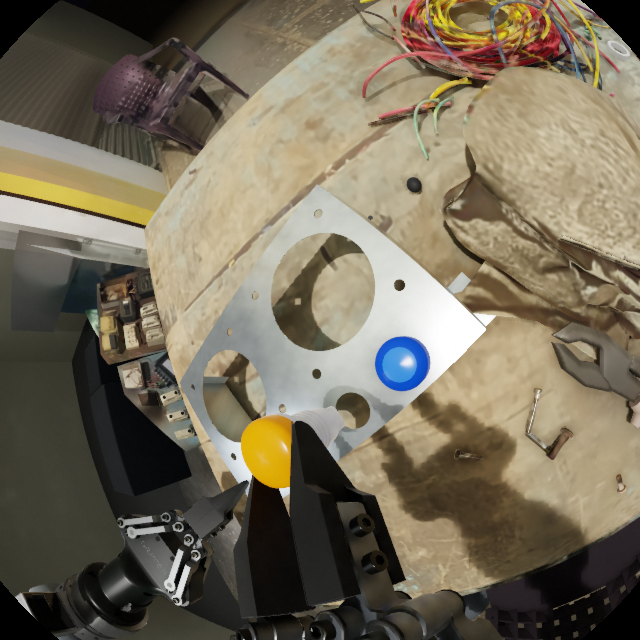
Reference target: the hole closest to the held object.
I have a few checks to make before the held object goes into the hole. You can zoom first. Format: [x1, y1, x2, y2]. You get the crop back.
[260, 340, 400, 480]
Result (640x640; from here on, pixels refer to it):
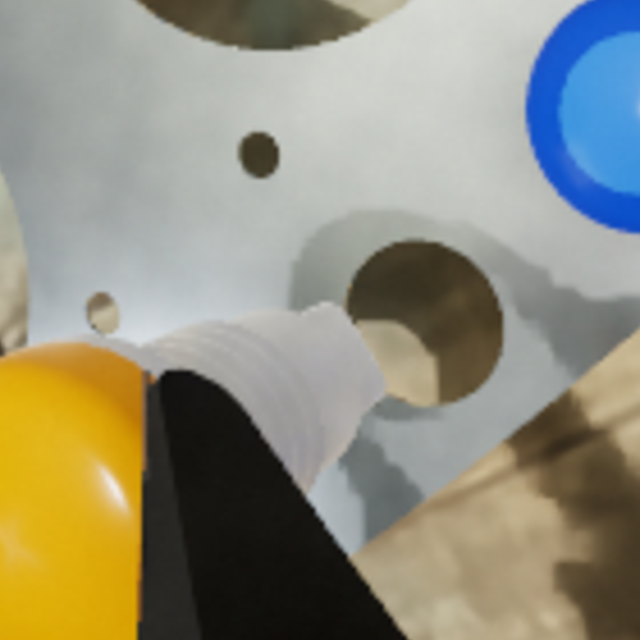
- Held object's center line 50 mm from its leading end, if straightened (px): [13, 530]
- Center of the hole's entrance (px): [421, 324]

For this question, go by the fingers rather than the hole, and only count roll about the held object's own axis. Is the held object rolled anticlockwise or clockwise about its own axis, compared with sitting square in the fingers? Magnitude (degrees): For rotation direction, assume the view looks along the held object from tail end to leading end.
Clockwise, 14°

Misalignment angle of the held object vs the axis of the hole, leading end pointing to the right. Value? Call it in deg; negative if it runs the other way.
0

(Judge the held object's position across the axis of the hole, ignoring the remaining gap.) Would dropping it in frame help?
Yes

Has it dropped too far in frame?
No
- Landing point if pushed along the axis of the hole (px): [415, 314]
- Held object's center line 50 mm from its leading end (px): [18, 539]
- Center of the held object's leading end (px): [321, 368]
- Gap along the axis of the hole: 2.53 cm
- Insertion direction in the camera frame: [0.49, 0.04, 0.87]
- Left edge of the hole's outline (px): [342, 314]
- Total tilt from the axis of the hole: 1°
